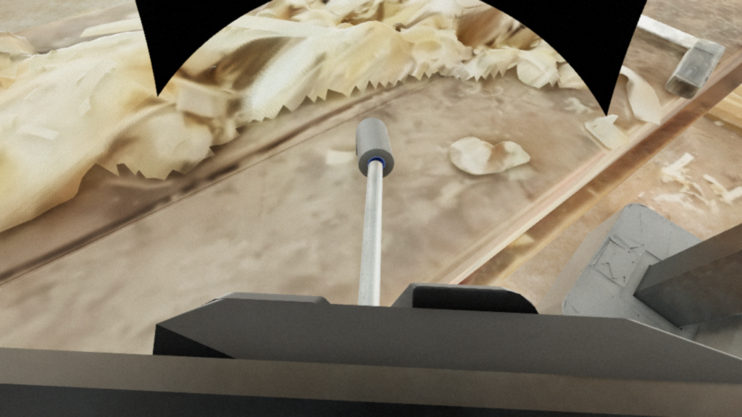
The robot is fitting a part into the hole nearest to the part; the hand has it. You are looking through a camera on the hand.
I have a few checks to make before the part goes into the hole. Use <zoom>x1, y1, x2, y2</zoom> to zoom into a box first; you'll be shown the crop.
<zoom>330, 110, 430, 210</zoom>
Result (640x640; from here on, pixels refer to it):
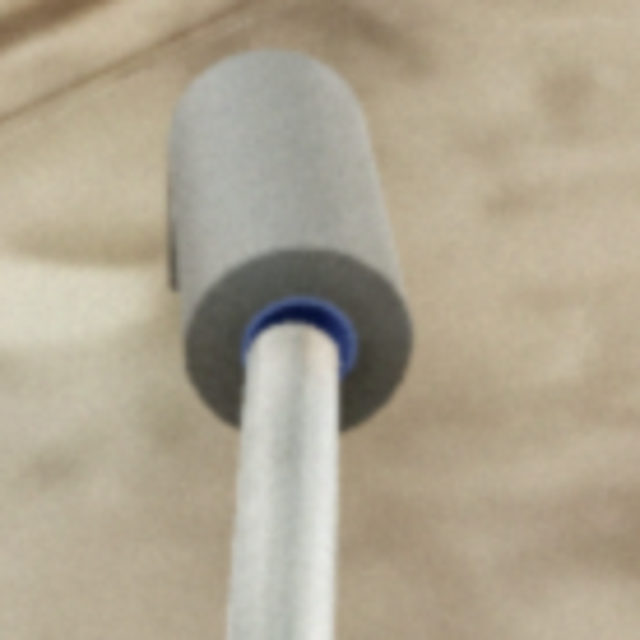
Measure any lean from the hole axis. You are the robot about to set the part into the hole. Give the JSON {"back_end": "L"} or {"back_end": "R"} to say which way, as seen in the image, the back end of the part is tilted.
{"back_end": "L"}
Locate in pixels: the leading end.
[293, 356]
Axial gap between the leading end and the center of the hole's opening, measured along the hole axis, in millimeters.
1.7 mm
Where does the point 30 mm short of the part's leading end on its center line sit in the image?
[282, 573]
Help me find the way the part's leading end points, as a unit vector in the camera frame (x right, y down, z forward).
[0.04, -0.68, 0.73]
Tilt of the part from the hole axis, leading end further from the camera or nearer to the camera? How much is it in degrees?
Nearer, 1.9°
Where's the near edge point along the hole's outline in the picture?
[292, 304]
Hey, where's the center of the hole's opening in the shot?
[299, 349]
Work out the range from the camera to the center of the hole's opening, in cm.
19.0 cm
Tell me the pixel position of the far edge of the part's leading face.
[299, 394]
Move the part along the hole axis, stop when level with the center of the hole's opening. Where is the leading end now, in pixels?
[291, 346]
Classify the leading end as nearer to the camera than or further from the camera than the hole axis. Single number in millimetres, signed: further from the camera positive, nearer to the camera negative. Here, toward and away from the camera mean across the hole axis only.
-0.5
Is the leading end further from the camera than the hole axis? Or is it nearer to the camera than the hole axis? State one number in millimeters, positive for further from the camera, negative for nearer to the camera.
-0.5
